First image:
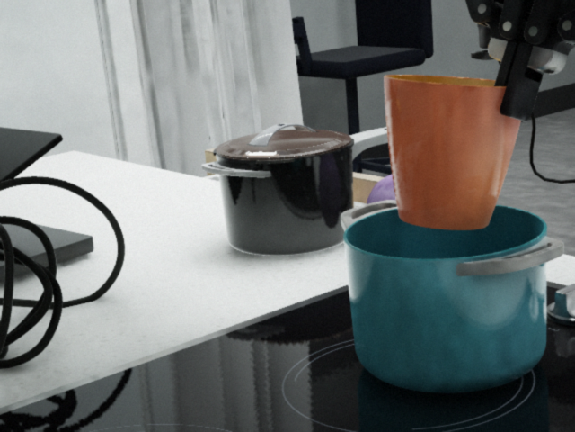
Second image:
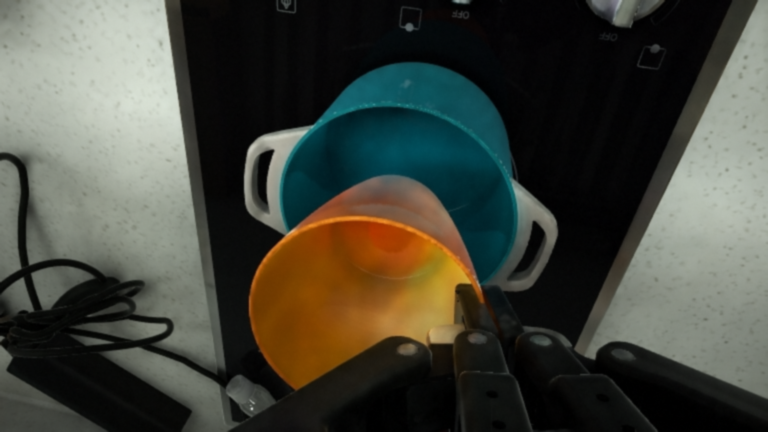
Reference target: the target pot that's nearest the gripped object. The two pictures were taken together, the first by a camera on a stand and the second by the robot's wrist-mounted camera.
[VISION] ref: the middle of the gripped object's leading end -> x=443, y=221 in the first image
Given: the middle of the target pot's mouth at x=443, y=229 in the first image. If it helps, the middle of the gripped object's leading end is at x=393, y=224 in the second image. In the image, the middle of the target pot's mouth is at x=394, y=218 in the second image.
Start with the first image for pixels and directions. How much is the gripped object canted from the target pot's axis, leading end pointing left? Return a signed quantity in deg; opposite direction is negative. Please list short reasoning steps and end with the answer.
Leading end at x=443, y=221
50 mm back along its center line: x=450, y=133
If it were straight, that would be at x=439, y=134
The difference has a component of 11.3 px right
At about 1.83 px/mm, that's 11.3 / 1.83 = 6.2 mm
Its back end leans asin(6.2 / 50) = 7° that way, so its leading end points left
Answer: 7
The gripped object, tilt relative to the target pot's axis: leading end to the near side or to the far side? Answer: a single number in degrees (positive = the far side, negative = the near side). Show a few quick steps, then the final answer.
If it were straight, the gripped object would be seen about 74° from end-on
It's seen about 80° from end-on
Its back end leans 80 - 74 = 6° to the far side, so its leading end points to the near side
Answer: -6
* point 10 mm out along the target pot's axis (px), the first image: x=443, y=211
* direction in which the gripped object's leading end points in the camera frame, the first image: [-0.05, 0.98, 0.18]
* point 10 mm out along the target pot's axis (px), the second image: x=390, y=230
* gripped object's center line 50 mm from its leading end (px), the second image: x=377, y=280
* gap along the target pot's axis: 4.4 mm
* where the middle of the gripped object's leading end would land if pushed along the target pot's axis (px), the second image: x=394, y=219
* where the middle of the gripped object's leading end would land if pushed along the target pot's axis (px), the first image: x=443, y=229
